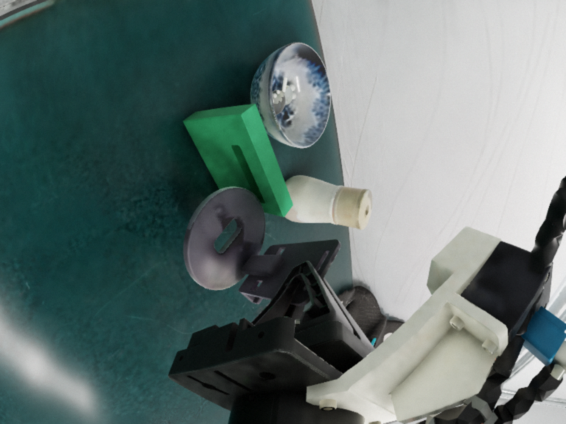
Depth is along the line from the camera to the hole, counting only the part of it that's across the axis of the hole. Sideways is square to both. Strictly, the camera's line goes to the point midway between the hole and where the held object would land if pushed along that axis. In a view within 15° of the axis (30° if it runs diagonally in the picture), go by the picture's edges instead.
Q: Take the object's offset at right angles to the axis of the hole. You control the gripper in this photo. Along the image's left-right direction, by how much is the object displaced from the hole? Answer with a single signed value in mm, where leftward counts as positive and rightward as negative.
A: -22.2 mm
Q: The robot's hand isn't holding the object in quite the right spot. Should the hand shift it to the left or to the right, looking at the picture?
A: It should shift it to the left.
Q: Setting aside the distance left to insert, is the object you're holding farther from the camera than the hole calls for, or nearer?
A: Farther
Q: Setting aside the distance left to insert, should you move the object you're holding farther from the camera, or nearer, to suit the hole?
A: Nearer
